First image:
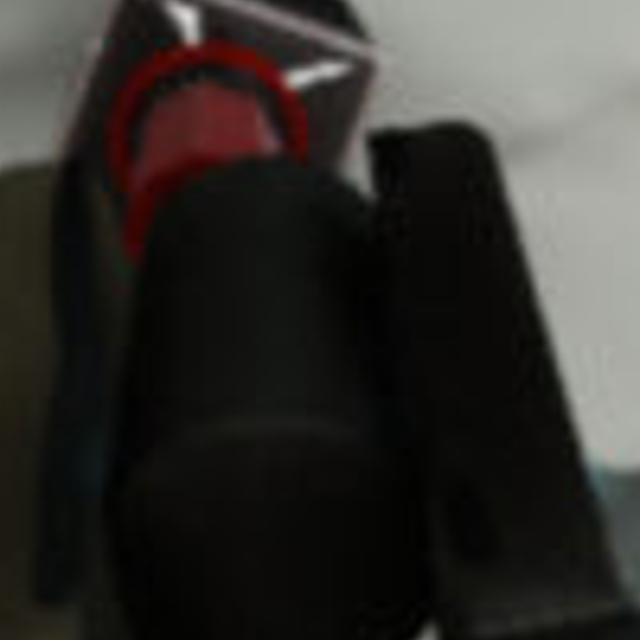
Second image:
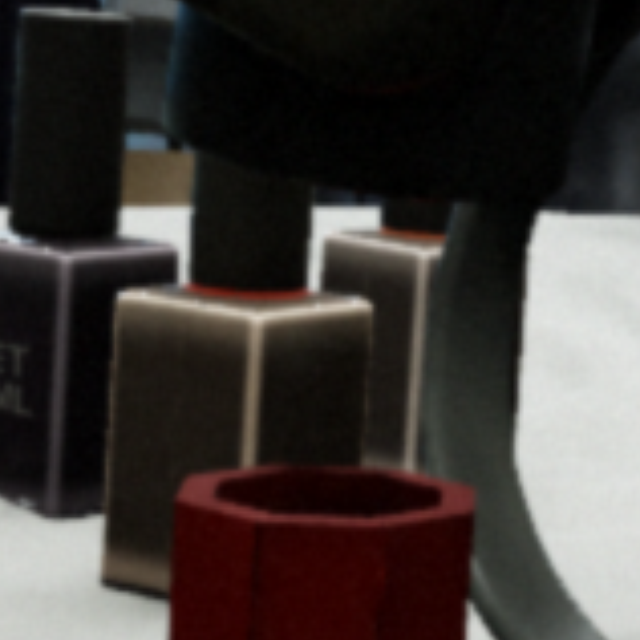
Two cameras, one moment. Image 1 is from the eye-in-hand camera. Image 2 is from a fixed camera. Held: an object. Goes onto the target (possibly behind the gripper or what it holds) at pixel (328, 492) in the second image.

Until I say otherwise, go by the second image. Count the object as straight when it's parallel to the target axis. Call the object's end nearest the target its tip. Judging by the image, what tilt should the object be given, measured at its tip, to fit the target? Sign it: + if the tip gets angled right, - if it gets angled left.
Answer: 5°
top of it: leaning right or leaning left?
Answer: right
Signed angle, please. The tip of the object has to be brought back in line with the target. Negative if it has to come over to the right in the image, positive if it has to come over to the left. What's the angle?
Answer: -5°
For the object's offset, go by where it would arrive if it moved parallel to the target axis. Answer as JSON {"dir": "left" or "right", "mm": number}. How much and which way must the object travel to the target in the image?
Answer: {"dir": "left", "mm": 1}
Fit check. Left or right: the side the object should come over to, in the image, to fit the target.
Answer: Left
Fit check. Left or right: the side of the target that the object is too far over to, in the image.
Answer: Right
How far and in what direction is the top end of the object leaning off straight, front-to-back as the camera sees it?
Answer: 6° toward the camera
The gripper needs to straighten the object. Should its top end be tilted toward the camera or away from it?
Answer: away
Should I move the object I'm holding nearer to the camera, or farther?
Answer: I should move it nearer.
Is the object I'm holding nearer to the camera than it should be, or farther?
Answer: It's farther than it should be.
